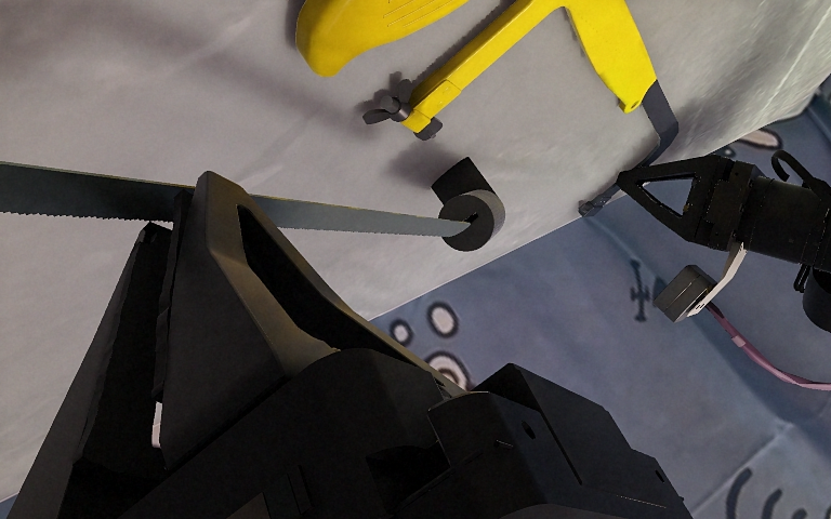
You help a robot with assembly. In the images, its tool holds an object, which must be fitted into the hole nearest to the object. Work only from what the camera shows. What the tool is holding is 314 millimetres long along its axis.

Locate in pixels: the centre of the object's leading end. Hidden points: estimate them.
(462, 230)
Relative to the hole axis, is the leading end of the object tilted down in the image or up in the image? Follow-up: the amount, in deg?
down, 7°
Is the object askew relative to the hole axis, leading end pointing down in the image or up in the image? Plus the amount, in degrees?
down, 7°
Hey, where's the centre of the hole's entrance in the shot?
(465, 223)
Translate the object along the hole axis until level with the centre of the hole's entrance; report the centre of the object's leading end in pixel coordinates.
(471, 224)
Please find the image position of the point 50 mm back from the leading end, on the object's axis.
(425, 227)
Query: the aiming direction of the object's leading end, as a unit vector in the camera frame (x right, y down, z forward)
[0.35, -0.01, 0.94]
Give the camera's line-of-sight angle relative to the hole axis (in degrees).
10°
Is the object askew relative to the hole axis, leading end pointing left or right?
right
